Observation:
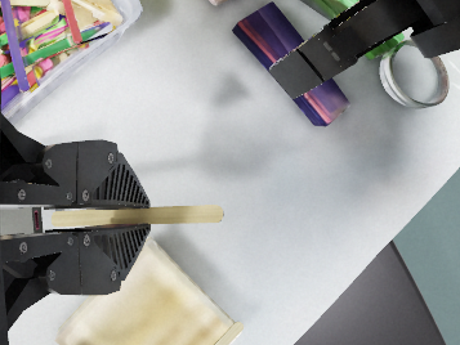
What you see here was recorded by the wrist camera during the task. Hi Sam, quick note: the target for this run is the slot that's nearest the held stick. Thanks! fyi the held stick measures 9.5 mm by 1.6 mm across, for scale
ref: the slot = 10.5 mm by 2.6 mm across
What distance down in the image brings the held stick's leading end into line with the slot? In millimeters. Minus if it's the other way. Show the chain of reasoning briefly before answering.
Leading end at [51, 219], slot at [36, 220]
Gap along the axis ≈ 13.9 mm
Pushed straight in, it lands at [36, 220]
Its miss has a component of 0.0 px down in the image
Scale that way ≈ 1.57 px/mm
Offset = 0.0 / 1.57 = 0.0 mm
Final answer: 0.0
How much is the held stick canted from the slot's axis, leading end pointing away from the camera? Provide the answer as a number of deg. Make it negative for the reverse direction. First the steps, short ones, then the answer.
Leading end at [51, 219]
50 mm back along its center line: [120, 216]
If it were straight, that would be at [116, 216]
The difference has a component of 4.4 px farther from the camera
At about 0.92 px/mm, that's 4.4 / 0.92 = 4.8 mm
Its tail end leans asin(4.8 / 50) = 6° that way, so its leading end points closer to the camera
Final answer: -6
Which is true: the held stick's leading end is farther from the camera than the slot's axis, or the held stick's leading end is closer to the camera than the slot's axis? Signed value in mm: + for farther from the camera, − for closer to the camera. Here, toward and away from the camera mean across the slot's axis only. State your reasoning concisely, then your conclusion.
Leading end at [51, 219], slot at [36, 220]
Gap along the axis ≈ 13.9 mm
Pushed straight in, it lands at [36, 220]
Its miss has a component of 0.1 px farther from the camera
Scale that way ≈ 1.04 px/mm
Offset = 0.1 / 1.04 = 0.1 mm
Final answer: +0.1
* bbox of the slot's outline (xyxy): [34, 211, 38, 228]
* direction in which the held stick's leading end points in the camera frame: [-1.00, 0.01, 0.05]
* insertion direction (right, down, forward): [-0.99, 0.00, 0.14]
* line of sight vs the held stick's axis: 53°
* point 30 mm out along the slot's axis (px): [70, 218]
